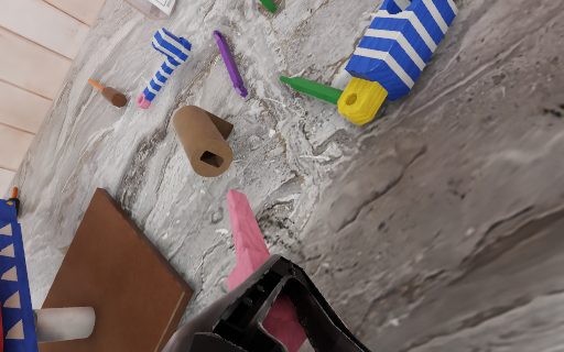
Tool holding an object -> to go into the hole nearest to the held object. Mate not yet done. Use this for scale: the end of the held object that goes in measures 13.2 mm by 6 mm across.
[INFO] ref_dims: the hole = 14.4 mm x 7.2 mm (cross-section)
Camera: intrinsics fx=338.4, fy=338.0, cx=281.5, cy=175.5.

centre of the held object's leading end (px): (235, 195)
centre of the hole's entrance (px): (212, 159)
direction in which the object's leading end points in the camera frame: [-0.26, -0.43, 0.86]
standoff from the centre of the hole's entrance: 31.9 mm
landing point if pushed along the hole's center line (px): (219, 167)

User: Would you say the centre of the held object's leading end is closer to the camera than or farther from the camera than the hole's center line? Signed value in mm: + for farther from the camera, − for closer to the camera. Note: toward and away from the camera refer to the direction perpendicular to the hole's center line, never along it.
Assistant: 7.1

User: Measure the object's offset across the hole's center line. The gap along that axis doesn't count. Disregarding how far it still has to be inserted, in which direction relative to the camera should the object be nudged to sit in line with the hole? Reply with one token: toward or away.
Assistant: toward

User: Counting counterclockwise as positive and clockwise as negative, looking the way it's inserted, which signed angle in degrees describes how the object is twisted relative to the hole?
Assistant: 5°

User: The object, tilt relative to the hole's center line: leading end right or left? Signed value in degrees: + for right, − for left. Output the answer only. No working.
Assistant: 7

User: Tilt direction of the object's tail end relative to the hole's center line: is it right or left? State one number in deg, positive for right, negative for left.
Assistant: -7

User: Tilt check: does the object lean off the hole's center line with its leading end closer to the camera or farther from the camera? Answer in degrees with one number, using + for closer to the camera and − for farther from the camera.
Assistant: -10
